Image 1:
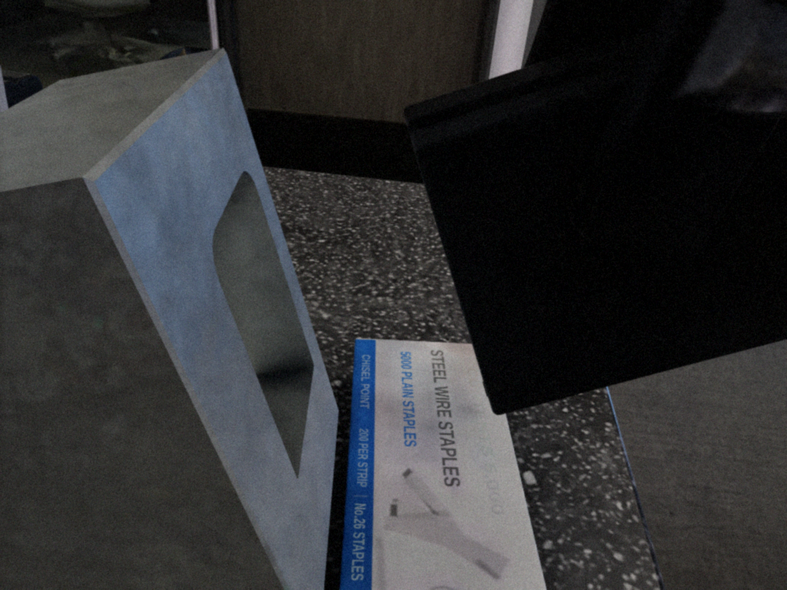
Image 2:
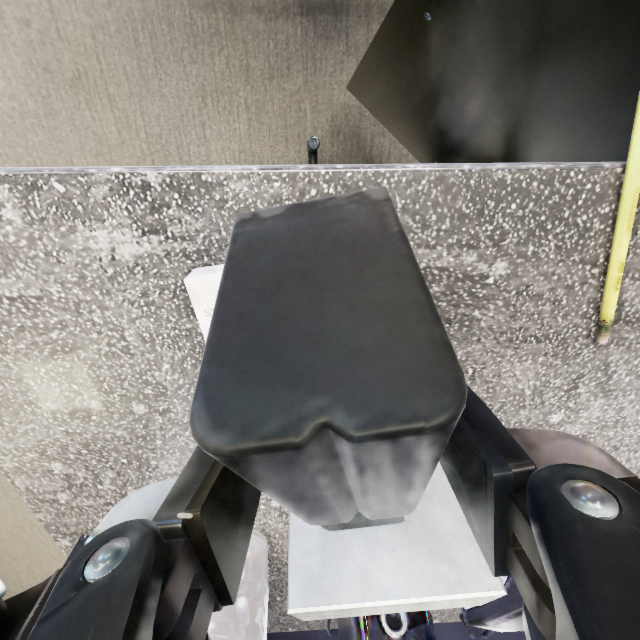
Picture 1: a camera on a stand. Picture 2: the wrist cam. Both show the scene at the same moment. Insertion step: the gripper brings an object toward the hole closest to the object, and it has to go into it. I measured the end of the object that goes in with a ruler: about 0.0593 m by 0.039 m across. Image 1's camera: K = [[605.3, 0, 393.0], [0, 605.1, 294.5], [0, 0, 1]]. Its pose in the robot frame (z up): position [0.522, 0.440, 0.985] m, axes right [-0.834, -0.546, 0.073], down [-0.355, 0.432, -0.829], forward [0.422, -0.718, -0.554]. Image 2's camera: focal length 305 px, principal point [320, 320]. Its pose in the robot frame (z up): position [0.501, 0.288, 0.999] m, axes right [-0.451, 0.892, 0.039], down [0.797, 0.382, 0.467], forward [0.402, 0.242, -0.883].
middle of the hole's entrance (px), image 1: [272, 320]
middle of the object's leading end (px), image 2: [348, 424]
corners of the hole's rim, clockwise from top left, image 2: [310, 401], [383, 392], [416, 522], [315, 532]
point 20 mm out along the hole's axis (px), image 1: [360, 306]
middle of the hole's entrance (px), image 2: [354, 452]
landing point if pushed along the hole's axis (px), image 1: [264, 287]
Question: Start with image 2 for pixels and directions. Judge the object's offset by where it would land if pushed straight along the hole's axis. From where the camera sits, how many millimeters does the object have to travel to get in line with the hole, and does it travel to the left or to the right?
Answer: 1.5 mm, to the right
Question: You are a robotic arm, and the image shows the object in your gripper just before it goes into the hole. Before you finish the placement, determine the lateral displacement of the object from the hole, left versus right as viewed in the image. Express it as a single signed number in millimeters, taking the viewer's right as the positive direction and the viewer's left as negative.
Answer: -1.5 mm
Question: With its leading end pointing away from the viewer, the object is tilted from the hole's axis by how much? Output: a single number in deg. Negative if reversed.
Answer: 7
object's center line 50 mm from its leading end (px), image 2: [330, 345]
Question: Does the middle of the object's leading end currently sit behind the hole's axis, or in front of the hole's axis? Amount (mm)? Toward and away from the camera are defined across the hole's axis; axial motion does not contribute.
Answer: in front, 7.6 mm
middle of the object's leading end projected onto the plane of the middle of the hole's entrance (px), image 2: [353, 469]
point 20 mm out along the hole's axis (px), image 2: [352, 431]
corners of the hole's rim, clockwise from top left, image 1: [248, 161], [314, 365], [297, 480], [204, 246]
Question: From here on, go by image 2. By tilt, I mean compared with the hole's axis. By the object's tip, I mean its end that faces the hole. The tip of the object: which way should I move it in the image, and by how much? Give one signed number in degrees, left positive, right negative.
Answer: 2°
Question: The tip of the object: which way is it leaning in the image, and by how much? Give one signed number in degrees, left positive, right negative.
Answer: -2°
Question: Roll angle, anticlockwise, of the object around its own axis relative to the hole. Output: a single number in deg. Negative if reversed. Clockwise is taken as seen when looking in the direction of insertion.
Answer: -1
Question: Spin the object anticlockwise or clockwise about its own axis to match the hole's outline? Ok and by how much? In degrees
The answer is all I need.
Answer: anticlockwise, 1°
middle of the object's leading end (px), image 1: [444, 258]
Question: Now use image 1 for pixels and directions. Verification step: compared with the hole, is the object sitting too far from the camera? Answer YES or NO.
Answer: NO
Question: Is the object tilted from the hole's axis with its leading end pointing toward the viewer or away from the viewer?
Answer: away
